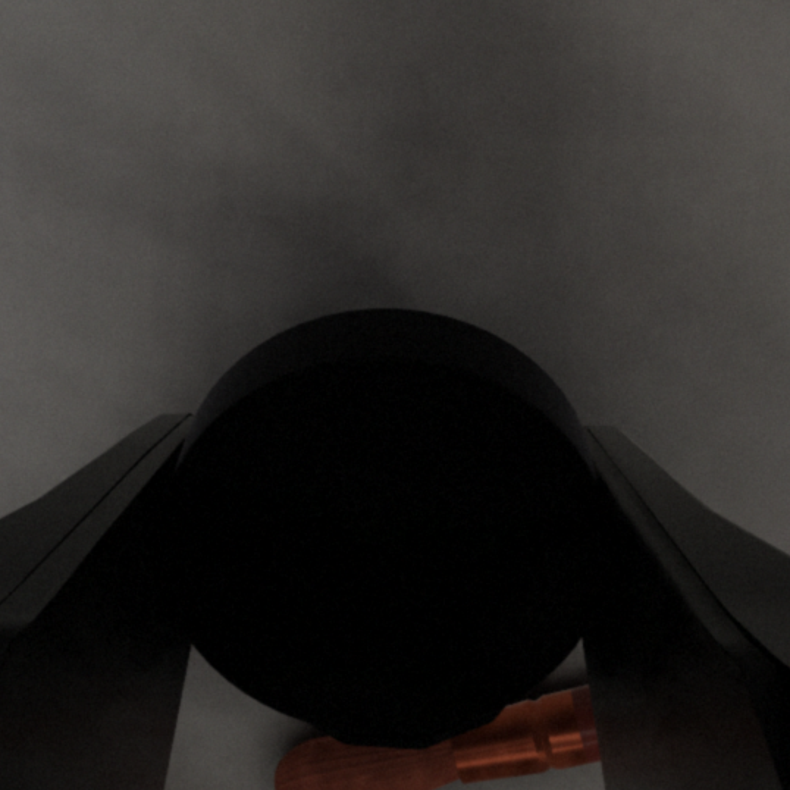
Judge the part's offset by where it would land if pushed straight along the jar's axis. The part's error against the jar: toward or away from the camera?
Toward
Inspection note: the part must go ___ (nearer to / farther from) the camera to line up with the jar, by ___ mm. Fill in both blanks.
Farther from, 27.8 mm
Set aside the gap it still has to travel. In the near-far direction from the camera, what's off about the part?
It's too near the camera.
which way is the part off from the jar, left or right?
left
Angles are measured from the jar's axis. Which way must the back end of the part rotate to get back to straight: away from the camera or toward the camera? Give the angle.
Toward the camera, 6°
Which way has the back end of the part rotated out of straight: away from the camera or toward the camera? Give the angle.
Away from the camera, 6°
